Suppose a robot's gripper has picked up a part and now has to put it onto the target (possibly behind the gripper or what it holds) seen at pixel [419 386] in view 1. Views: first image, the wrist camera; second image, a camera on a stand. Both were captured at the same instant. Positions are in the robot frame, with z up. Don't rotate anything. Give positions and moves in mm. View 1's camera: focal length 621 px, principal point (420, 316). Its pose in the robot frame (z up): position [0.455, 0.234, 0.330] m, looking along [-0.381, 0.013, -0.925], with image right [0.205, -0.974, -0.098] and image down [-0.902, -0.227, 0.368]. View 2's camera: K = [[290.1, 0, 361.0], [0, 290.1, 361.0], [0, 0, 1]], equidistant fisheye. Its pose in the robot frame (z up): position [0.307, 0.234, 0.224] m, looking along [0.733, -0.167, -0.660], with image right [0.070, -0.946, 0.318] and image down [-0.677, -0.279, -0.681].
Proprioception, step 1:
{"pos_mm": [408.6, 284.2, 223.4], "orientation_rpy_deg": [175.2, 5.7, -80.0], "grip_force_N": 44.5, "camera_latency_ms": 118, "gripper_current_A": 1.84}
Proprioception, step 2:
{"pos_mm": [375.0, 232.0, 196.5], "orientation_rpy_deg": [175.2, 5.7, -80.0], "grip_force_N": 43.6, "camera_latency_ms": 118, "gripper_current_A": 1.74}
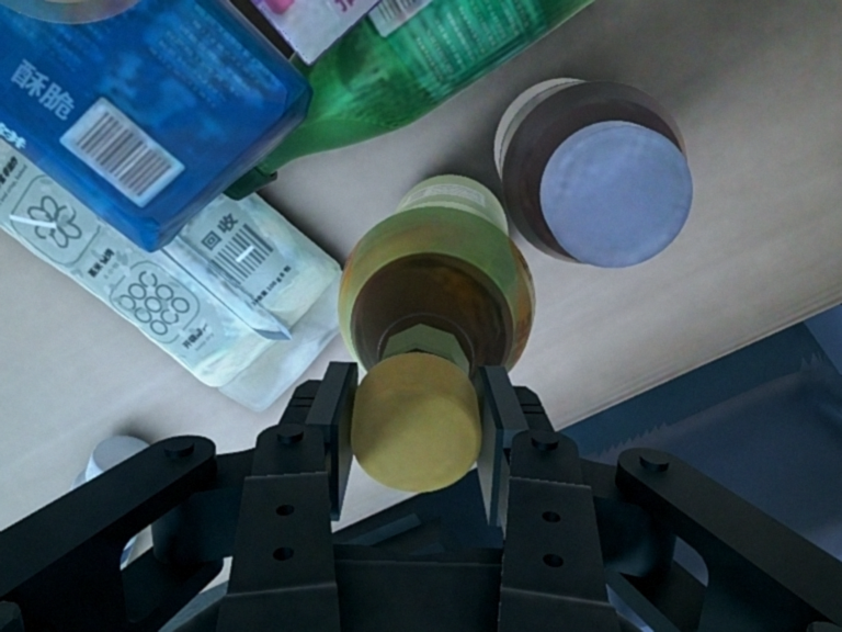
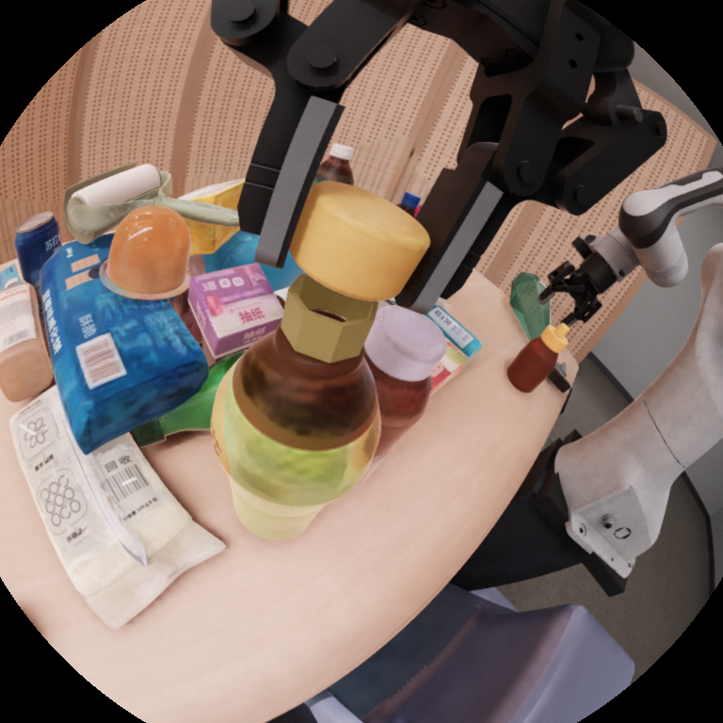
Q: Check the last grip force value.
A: 43.6 N
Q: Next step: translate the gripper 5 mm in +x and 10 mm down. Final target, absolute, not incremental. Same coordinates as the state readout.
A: [380.0, 232.0, 186.5]
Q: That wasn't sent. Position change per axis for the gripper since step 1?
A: [-33.6, -52.2, -26.9]
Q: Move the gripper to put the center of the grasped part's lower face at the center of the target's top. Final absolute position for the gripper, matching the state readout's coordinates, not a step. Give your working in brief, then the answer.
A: Now at [375.0, 232.0, 196.5]
Move by [-0.4, 0.0, -10.0]
x: 375.0 - 0.4 = 374.6
y: 232.0 + 0.0 = 232.0
z: 196.5 - 10.0 = 186.5
=> [374.6, 232.0, 186.5]
